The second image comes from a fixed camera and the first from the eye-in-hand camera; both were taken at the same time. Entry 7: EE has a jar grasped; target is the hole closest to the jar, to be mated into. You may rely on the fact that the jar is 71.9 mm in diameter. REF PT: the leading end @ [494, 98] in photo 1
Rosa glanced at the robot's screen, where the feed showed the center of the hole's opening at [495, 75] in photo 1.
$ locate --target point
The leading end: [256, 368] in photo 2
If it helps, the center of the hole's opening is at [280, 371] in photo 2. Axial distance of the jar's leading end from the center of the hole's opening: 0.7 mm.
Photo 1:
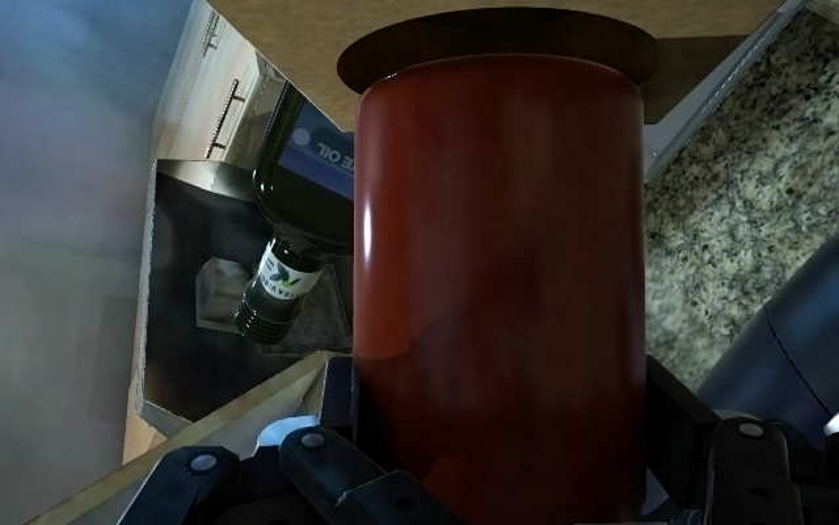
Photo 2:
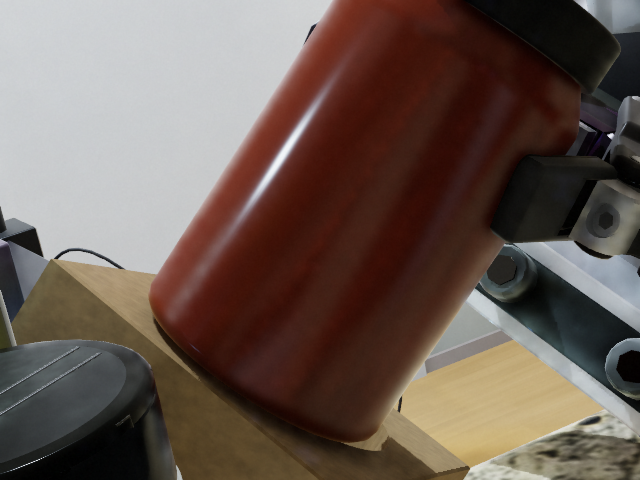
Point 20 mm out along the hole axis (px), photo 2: [318, 312]
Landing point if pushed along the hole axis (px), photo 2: [255, 370]

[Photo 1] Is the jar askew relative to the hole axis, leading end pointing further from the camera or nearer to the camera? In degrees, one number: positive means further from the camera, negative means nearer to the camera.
1
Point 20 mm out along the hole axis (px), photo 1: [494, 161]
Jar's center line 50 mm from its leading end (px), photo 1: [495, 292]
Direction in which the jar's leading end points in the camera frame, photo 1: [0.00, -1.00, 0.03]
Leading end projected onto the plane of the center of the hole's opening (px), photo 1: [494, 95]
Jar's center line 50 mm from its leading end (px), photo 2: [358, 213]

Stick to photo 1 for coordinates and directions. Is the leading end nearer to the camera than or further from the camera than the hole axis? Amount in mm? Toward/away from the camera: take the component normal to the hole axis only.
Further, 16.4 mm

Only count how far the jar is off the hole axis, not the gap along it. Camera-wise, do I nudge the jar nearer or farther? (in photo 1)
nearer

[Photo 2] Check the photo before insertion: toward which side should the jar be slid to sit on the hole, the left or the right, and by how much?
The right, 5.9 mm
